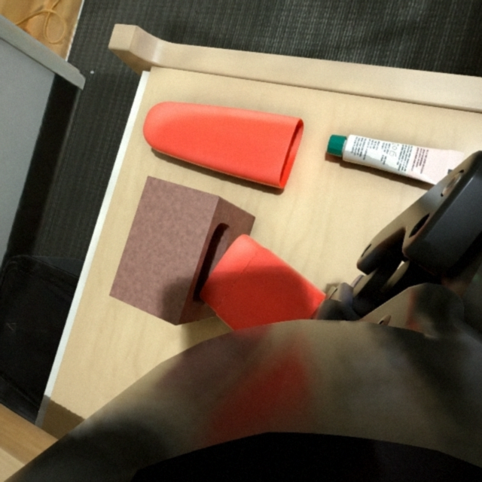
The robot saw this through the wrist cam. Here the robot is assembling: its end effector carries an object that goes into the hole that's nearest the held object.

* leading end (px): [224, 266]
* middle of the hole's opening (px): [212, 264]
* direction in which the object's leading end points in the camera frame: [-0.72, -0.56, 0.41]
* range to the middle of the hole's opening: 19.2 cm
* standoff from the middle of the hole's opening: 6.8 mm
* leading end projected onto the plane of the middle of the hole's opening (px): [213, 262]
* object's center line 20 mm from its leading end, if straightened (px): [259, 278]
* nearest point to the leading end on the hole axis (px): [223, 268]
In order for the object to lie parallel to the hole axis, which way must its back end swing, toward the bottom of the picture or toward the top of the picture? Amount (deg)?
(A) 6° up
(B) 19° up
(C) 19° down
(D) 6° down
B
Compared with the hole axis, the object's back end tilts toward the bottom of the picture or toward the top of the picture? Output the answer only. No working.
down
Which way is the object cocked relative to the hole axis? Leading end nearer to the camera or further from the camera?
further
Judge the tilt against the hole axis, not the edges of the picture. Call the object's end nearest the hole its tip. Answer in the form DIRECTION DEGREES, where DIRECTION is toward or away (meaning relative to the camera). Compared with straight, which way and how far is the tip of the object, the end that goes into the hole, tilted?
away 3
